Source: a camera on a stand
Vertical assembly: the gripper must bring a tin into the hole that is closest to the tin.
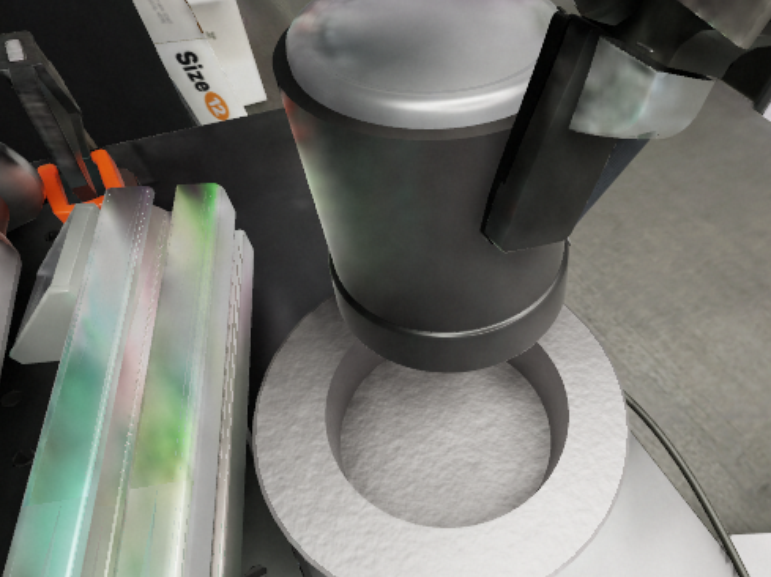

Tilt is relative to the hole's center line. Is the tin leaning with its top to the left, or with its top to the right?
Top to the left

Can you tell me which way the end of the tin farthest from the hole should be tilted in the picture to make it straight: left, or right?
Right

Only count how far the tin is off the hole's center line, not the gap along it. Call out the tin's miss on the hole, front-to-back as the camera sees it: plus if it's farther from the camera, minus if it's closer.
+37 mm

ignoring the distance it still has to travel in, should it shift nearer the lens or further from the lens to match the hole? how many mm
nearer the lens, 37 mm

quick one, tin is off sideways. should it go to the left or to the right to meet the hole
to the right

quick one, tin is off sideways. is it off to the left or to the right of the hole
to the left

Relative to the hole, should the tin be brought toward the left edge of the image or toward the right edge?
It should be brought toward the right edge.
